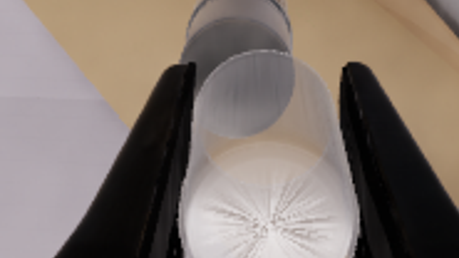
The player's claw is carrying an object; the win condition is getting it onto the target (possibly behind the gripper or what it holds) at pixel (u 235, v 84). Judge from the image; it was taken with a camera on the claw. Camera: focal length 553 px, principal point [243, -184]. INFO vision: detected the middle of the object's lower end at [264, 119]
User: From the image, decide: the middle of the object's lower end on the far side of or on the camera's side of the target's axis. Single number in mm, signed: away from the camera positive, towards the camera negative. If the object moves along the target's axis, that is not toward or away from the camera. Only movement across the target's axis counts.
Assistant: 3.8
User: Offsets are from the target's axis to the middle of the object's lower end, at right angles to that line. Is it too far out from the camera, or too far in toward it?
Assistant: Too far out from the camera, 3.8 mm.
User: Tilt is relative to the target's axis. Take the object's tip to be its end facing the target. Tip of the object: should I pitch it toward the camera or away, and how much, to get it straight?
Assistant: Away, 5°
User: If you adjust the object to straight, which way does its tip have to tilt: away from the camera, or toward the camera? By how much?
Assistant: Away from the camera, 5 degrees
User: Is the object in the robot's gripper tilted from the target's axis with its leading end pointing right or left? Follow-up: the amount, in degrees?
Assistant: 0°
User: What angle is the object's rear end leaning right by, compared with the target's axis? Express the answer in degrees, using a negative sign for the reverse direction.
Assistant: 0
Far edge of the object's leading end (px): [263, 188]
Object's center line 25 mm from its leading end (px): [268, 225]
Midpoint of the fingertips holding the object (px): [265, 95]
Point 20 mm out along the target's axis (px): [230, 140]
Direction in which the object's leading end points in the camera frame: [0.02, -0.04, 1.00]
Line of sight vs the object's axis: 31°
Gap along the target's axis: 5.2 mm
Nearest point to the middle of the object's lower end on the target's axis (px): [234, 97]
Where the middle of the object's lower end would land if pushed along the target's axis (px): [264, 105]
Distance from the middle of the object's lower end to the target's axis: 6.8 mm
